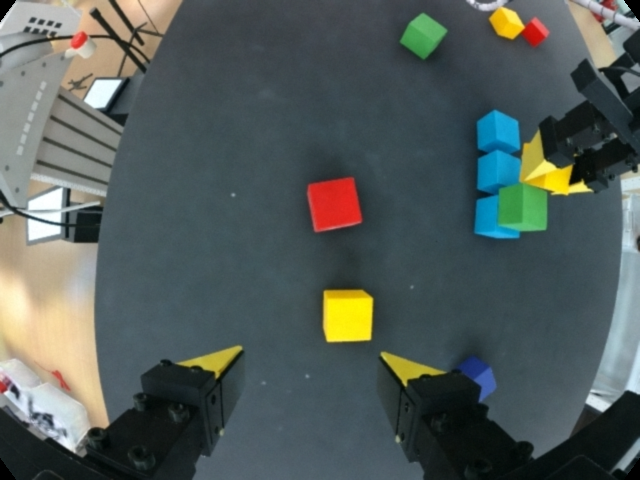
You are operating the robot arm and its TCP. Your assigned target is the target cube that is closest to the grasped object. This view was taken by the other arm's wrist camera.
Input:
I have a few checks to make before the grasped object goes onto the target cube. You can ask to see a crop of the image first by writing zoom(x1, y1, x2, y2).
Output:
zoom(490, 130, 600, 240)
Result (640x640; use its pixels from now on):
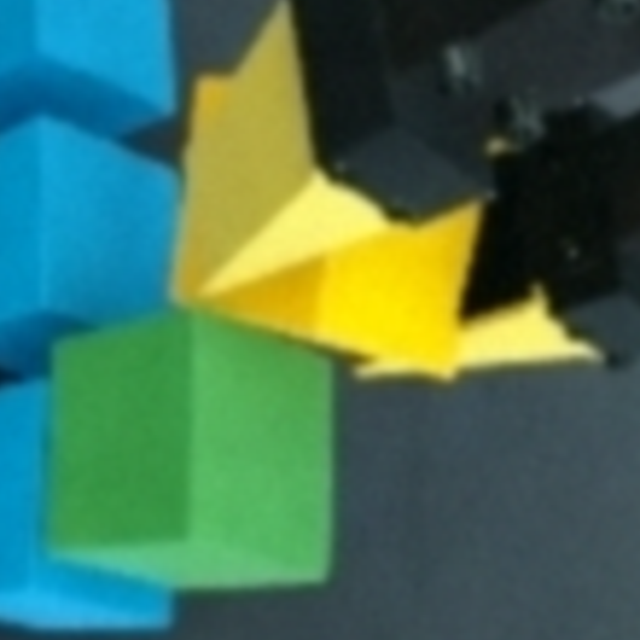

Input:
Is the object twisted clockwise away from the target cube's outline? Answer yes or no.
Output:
No

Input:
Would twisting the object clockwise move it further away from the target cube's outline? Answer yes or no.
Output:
No

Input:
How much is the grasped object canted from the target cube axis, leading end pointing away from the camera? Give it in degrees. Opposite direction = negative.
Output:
11

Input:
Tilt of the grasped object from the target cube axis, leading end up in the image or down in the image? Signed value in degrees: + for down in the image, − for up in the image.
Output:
-16

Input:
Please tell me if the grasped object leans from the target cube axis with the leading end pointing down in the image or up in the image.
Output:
Up

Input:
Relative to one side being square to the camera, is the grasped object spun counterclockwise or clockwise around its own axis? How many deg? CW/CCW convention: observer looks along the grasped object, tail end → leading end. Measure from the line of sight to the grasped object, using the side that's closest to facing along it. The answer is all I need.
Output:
Clockwise, 7 deg

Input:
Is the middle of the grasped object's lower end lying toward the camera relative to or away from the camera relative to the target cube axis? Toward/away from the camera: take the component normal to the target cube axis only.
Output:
Away

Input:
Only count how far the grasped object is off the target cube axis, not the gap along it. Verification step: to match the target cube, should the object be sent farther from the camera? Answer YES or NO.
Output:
NO
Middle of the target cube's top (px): x=117, y=236
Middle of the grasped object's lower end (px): x=256, y=211
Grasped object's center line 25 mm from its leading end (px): x=383, y=232
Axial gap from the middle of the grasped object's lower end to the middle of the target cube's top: 24.8 mm
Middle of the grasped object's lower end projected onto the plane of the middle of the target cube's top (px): x=140, y=249
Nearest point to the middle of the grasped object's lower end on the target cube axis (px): x=233, y=197
